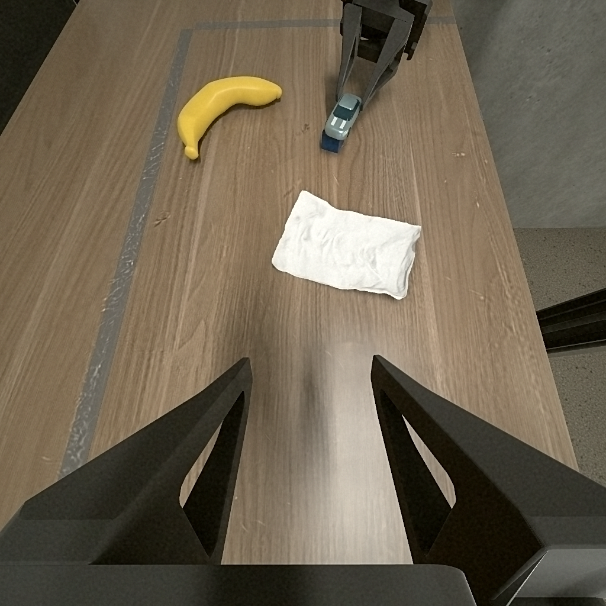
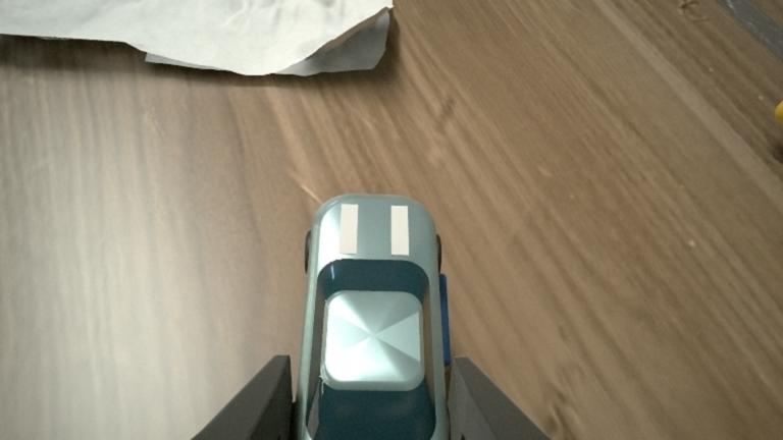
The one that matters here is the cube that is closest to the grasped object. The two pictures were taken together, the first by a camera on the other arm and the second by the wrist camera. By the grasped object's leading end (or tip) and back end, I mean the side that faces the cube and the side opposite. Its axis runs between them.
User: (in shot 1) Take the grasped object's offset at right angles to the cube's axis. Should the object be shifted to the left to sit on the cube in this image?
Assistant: Yes
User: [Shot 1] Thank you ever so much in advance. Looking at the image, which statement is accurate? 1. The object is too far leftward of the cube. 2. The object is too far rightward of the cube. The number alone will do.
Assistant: 2
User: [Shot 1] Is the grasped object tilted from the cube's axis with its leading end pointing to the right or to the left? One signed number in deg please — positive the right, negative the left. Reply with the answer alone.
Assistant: -5.5
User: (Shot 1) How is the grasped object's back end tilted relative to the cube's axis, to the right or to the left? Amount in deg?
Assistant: right, 5.5 degrees
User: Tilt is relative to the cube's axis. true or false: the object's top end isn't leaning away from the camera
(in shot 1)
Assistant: true
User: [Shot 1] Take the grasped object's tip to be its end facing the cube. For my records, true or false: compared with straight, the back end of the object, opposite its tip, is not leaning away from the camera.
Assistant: True
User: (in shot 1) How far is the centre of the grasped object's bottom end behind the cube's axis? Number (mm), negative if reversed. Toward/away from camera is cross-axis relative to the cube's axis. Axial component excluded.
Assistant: 8
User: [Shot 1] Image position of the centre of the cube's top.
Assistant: (334, 127)
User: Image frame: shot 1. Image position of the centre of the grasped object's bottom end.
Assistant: (342, 121)
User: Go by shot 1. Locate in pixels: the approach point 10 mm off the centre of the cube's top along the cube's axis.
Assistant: (335, 120)
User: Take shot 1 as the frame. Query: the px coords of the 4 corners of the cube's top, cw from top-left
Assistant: (328, 118), (346, 123), (339, 137), (321, 131)
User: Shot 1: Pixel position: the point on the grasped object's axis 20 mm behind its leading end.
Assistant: (346, 105)
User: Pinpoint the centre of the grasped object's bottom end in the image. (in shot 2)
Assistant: (371, 344)
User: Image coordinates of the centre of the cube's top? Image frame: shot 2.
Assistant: (399, 312)
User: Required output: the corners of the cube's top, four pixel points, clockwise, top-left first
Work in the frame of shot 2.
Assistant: (350, 263), (447, 270), (453, 365), (345, 358)
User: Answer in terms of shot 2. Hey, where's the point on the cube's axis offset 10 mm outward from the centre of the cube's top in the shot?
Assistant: (407, 293)
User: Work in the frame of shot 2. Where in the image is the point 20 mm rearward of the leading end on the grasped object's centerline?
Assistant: (373, 305)
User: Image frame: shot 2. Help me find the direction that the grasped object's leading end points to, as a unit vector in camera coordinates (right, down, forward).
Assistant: [-0.06, 0.58, 0.82]
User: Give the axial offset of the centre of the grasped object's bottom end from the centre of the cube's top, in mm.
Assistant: 4 mm
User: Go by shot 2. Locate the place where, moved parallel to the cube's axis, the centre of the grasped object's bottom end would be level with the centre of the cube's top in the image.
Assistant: (369, 350)
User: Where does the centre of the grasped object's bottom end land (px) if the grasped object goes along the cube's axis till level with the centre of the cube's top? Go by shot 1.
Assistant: (342, 124)
